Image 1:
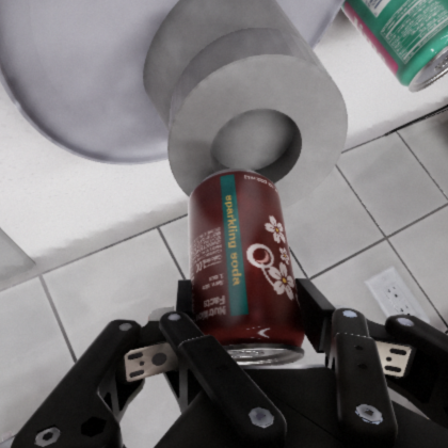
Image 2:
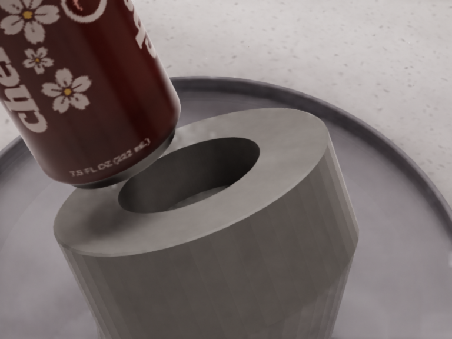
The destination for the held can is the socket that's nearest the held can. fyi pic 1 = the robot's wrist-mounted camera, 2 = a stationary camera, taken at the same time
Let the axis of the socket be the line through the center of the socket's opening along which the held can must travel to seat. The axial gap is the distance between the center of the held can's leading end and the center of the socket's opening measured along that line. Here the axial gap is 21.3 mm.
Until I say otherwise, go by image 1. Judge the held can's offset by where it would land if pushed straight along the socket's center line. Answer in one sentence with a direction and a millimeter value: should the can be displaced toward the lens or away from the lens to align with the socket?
It should be displaced 10.1 mm toward the lens.
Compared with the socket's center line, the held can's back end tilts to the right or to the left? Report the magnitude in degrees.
left, 3°
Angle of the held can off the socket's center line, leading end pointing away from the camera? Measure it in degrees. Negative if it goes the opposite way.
-10
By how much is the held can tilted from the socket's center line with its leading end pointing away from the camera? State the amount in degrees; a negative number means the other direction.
-10
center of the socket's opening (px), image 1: [255, 153]
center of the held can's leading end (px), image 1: [232, 193]
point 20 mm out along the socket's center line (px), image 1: [259, 172]
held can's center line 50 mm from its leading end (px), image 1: [238, 261]
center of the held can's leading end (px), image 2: [120, 150]
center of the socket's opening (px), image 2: [188, 173]
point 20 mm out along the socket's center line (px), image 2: [170, 128]
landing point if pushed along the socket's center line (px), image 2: [140, 198]
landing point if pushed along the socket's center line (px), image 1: [229, 172]
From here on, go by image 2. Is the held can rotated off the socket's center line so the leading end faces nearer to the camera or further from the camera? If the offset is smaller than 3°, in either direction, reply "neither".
further
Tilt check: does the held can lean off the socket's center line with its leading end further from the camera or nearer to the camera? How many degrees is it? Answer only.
further, 9°
